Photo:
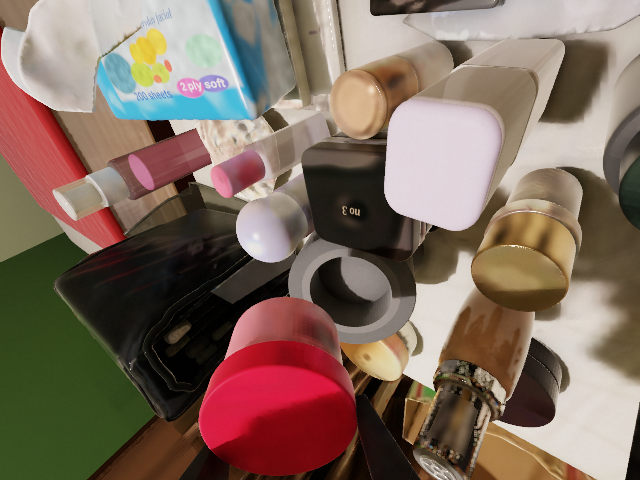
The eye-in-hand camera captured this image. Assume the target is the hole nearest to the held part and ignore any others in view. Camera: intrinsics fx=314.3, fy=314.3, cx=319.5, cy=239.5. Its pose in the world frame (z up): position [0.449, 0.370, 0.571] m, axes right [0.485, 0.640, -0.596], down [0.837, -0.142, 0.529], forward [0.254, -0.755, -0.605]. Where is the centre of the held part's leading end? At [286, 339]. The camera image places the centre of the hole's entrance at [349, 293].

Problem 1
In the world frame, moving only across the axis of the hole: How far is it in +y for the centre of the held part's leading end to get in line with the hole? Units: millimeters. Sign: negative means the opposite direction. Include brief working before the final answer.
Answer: Move right ≈ 24.6 mm, along [0.70, 0.62, -0.35]
Move away from the camera ≈ 4.5 mm, along [0.71, -0.61, 0.34]
y: 24.6 × 0.62 + 4.5 × -0.61 = 12.5 mm
=> 12.5

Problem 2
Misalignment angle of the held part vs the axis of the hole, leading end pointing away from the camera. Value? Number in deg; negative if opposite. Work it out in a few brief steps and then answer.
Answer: If it were straight, the held part would be seen about 45° from end-on
It's seen about 40° from end-on
Its back end leans 45 - 40 = 5° towards the camera, so its leading end points away from the camera
=> 5

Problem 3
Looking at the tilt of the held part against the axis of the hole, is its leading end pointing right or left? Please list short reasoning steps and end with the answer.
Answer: Leading end at [286, 339]
30 mm back along its center line: [282, 393]
If it were straight, that would be at [262, 392]
The difference has a component of 18.9 px right
At about 2.6 px/mm, that's 18.9 / 2.6 = 7.3 mm
Its back end leans asin(7.3 / 30) = 14° that way, so its leading end points left
=> left

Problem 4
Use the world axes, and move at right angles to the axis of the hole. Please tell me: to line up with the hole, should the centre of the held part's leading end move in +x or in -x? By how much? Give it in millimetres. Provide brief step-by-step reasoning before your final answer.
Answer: Move right ≈ 24.6 mm, along [0.70, 0.62, -0.35]
Move away from the camera ≈ 4.5 mm, along [0.71, -0.61, 0.34]
x: 24.6 × 0.7 + 4.5 × 0.71 = 20.4 mm
=> +x, 20.4 mm

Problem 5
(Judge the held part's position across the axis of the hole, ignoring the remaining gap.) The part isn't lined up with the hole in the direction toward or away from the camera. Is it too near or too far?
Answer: Too near

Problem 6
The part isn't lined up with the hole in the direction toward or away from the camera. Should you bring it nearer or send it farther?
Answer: Farther

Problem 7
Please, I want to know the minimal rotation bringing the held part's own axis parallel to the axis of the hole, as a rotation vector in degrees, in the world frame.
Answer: [13, -6, 3]

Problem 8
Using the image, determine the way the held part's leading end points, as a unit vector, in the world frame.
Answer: [-0.11, -0.67, -0.73]

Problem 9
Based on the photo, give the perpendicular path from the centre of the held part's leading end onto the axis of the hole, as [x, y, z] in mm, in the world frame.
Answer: [20.5, 12.5, -7.0]

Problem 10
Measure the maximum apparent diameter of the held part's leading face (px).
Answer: 105 px

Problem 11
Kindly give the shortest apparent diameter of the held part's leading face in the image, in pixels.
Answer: 83 px

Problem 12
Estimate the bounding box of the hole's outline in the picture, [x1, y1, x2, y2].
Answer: [309, 256, 391, 326]

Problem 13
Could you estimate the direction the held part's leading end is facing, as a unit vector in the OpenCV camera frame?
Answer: [-0.05, -0.39, 0.92]

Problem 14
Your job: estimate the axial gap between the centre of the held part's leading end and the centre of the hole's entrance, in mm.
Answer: 61.4 mm

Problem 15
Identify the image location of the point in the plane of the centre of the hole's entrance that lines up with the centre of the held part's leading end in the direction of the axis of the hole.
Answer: [315, 275]
